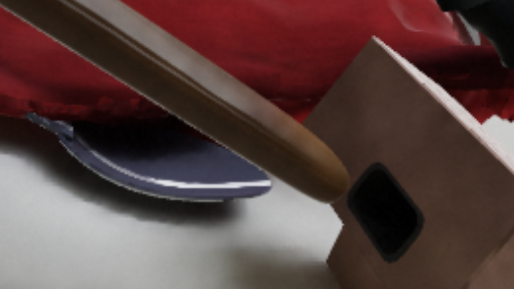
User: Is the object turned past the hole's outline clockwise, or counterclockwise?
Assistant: clockwise
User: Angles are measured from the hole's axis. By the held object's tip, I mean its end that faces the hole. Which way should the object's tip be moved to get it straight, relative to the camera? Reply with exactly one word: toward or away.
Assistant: toward
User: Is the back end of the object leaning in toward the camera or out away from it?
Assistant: toward
